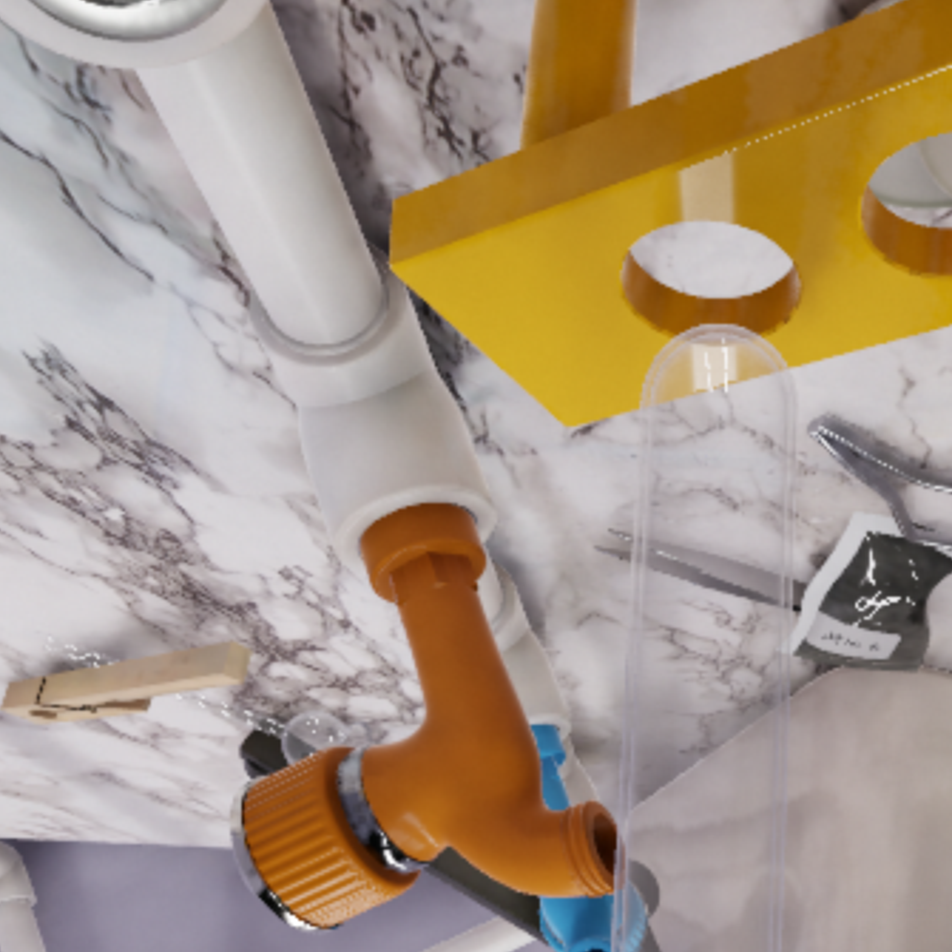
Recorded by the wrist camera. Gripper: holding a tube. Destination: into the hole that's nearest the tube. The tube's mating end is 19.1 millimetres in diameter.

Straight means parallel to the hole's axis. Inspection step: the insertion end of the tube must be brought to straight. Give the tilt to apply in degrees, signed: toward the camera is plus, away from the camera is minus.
-4°
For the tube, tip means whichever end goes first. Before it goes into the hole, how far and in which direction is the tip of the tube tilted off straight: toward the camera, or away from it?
4° toward the camera
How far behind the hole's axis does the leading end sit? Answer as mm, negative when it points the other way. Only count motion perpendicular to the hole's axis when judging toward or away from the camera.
3
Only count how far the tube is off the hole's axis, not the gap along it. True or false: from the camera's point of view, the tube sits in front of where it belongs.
False
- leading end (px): (723, 336)
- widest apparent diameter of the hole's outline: 178 px
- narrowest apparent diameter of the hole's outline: 119 px
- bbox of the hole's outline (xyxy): [620, 222, 797, 343]
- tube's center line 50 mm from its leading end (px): (706, 723)
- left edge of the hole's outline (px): (620, 280)
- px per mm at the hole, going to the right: 8.1
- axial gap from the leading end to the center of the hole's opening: 5 mm
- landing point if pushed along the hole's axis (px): (724, 304)
